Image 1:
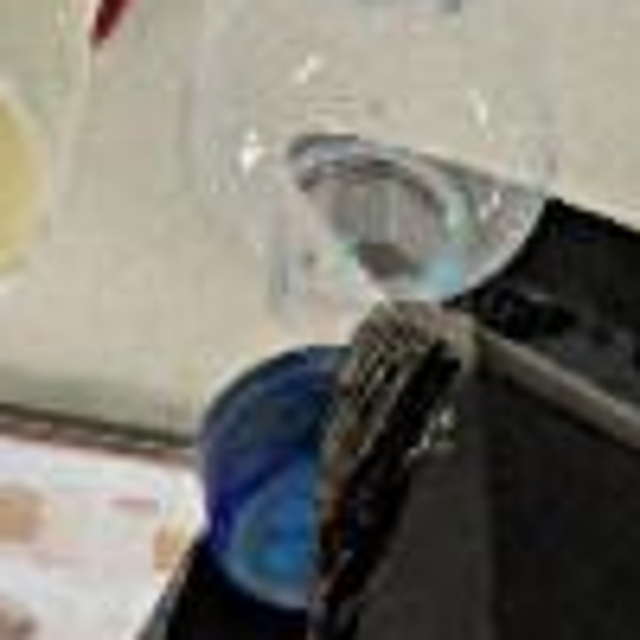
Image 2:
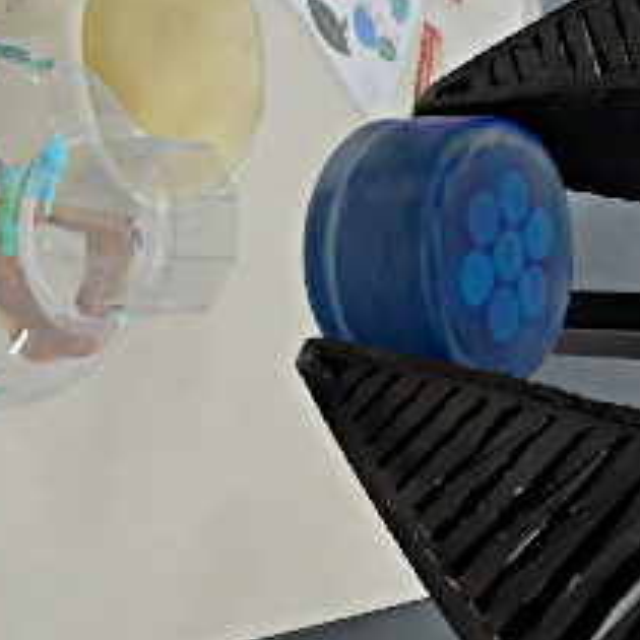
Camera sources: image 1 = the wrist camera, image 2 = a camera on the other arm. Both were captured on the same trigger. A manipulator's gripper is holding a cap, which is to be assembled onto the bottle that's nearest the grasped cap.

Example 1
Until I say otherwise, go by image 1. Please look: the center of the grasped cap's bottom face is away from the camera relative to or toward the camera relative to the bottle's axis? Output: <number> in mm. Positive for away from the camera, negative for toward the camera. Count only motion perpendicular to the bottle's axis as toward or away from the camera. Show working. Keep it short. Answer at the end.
Image 1: leading end at (319, 437), bottle at (356, 300)
Image 2: leading end at (390, 247), bottle at (187, 226)
Let g be the gap along the axis, d the offset away from image 1's camera, and s the offset to the right in image 1
s ≈ -3.3 mm
In image 1 it looks 17.4 mm out along the axis: 0.66 g + 0.75 d + 0.01 s = 17.4
In image 2 it looks 2.4 mm across the axis (down is positive): -1.0 d - 0.07 s = 2.4
Solving: g = 28.9 mm, d = -2.2 mm
=> -2.2
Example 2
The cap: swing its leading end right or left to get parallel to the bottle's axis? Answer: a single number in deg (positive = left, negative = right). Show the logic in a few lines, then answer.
Leading end at (319, 437)
10 mm back along its center line: (331, 495)
If it were straight, that would be at (313, 497)
The difference has a component of 17.6 px right
At about 8.33 px/mm, that's 17.6 / 8.33 = 2.1 mm
Its tail end leans asin(2.1 / 10) = 12° that way, so its leading end points left
=> -12
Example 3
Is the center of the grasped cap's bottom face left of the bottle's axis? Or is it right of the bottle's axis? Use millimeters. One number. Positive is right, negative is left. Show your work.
Leading end at (319, 437), bottle at (356, 300)
Gap along the axis ≈ 29.1 mm
Pushed straight on, it lands at (334, 286)
Its miss has a component of 23.7 px left
Scale that way ≈ 7.19 px/mm
Offset = 23.7 / 7.19 = 3.3 mm
=> -3.3
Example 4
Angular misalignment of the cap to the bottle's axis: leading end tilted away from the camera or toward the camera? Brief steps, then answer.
Leading end at (319, 437)
10 mm back along its center line: (331, 495)
If it were straight, that would be at (313, 497)
The difference has a component of 2.6 px toward the camera
At about 5.5 px/mm, that's 2.6 / 5.5 = 0.5 mm
Its tail end leans asin(0.5 / 10) = 3° that way, so its leading end points away from the camera
=> away
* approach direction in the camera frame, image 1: [0.10, -0.73, 0.68]
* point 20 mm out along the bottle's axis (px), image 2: (312, 227)
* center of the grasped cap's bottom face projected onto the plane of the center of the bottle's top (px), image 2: (201, 243)
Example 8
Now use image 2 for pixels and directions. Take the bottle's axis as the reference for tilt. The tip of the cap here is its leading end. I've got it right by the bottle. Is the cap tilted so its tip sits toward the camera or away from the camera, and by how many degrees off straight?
Tip away from the camera, 12°
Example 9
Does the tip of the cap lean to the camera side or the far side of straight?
It leans to the far side, by 12°.
